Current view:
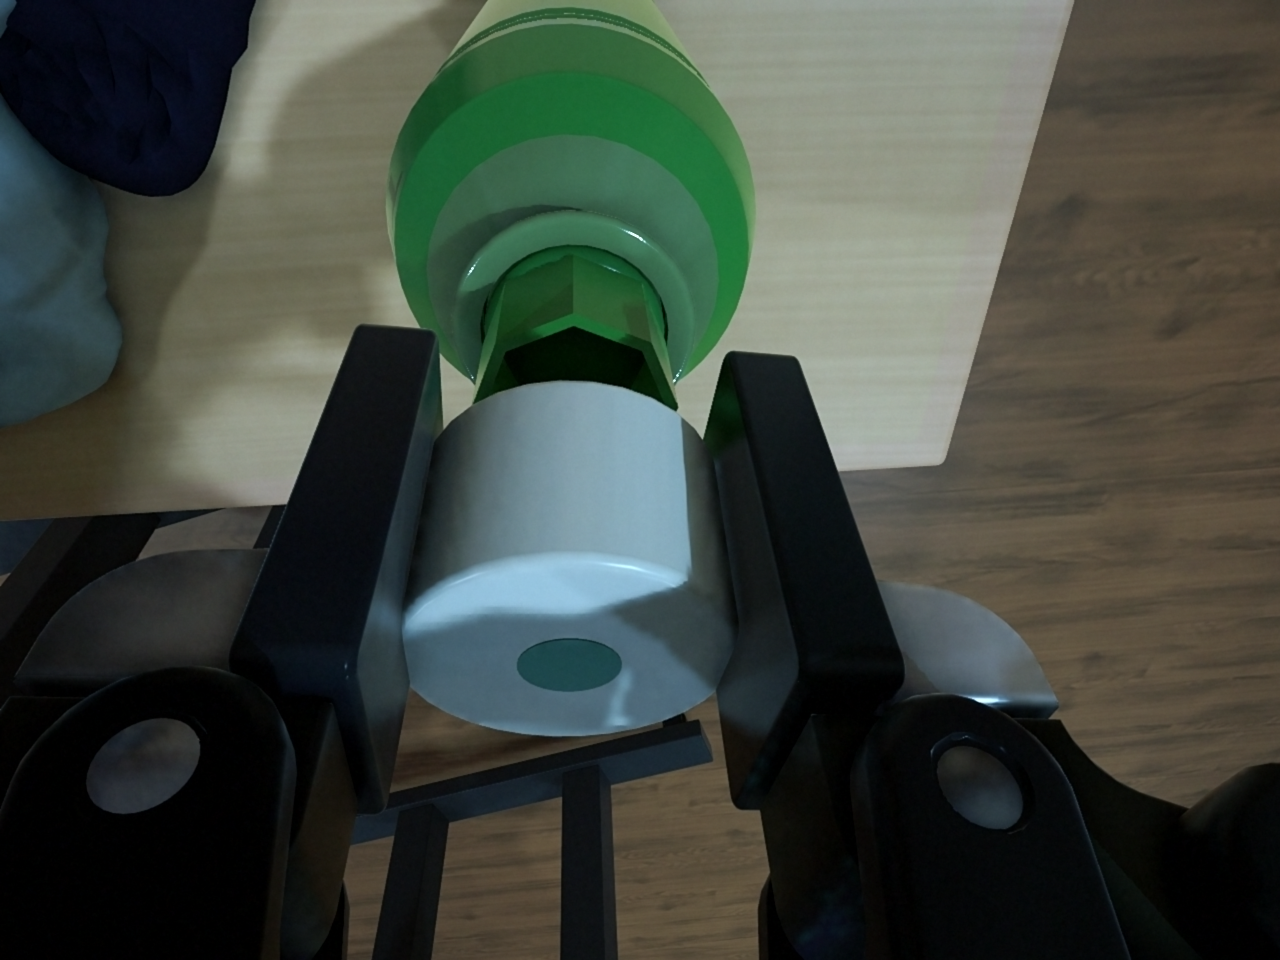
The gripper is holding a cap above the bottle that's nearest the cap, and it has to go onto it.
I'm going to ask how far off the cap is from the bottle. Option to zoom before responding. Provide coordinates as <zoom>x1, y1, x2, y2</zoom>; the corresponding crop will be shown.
<zoom>200, 240, 760, 800</zoom>
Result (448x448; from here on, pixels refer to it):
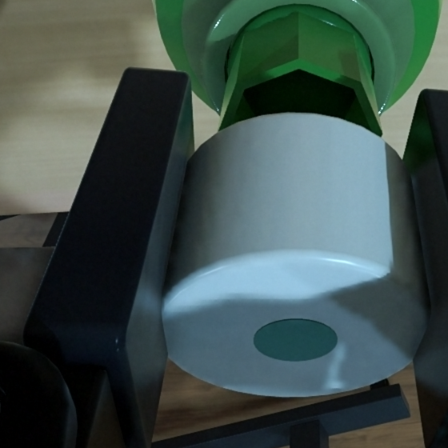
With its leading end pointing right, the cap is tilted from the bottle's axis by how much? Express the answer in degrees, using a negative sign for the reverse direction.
+1
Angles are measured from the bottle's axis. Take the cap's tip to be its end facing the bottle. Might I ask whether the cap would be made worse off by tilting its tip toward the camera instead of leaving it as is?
Yes
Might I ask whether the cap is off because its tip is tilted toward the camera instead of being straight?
Yes
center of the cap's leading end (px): (298, 197)
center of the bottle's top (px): (300, 134)
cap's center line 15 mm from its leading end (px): (296, 296)
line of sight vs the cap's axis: 48°
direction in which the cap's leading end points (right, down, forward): [-0.05, -0.74, 0.67]
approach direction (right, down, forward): [-0.07, -0.62, 0.78]
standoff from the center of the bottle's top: 15 mm
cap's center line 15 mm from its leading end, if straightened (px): (298, 282)
